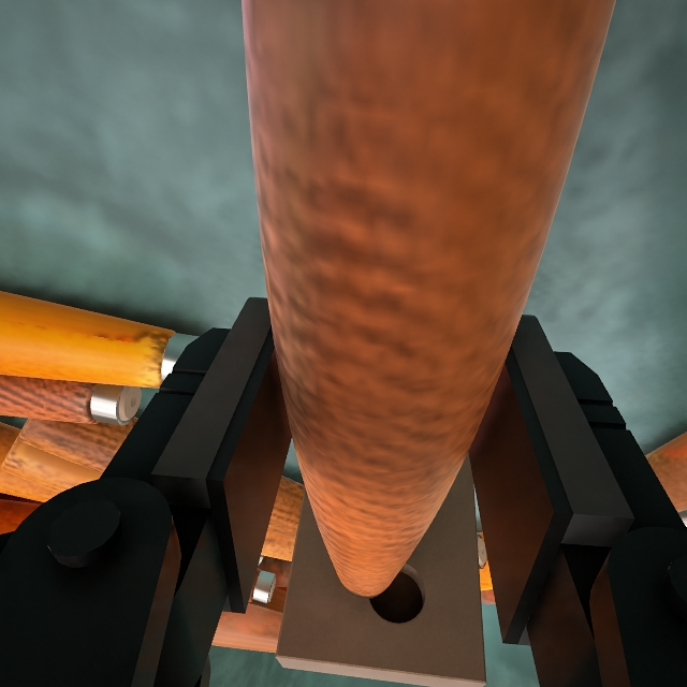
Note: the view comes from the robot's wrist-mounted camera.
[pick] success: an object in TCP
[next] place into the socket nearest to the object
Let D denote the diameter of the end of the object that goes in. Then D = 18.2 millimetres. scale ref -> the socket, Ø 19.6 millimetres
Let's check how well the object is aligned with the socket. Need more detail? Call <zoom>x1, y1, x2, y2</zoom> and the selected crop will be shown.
<zoom>270, 450, 460, 640</zoom>
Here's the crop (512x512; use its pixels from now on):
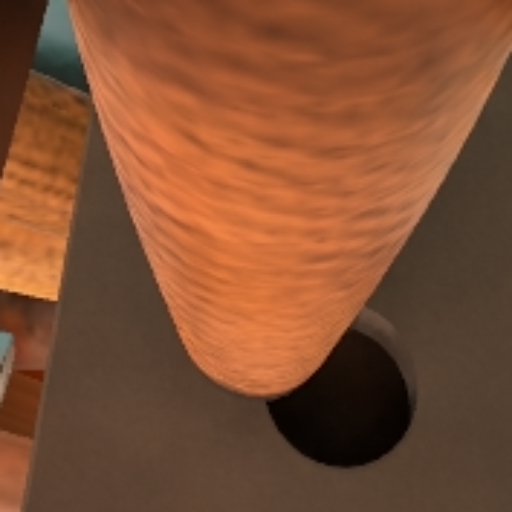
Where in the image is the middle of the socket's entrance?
[339, 380]
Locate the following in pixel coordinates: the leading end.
[255, 328]
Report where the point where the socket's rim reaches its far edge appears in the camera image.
[346, 300]
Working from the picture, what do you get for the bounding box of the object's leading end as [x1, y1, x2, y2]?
[188, 258, 322, 402]
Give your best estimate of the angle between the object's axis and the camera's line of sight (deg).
12
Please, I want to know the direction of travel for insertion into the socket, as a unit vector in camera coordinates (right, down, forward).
[0.03, 0.65, 0.76]
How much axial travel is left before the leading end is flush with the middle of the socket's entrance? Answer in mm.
Unclear from nearly end-on: roughly 0 to 16 mm. A look from the side would settle it.
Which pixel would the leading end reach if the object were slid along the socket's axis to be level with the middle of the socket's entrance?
[255, 336]
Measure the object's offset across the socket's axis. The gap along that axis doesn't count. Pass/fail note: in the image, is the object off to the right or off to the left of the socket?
Off to the left
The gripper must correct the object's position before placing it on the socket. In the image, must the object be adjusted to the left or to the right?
To the right
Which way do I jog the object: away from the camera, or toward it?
toward
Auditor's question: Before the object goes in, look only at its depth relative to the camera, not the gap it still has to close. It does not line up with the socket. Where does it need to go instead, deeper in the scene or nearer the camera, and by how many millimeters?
Nearer the camera, 3.7 mm
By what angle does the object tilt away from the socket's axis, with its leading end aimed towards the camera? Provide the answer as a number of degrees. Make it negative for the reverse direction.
-4
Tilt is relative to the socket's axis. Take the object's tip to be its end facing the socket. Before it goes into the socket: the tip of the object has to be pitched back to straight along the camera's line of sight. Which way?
Toward the lens
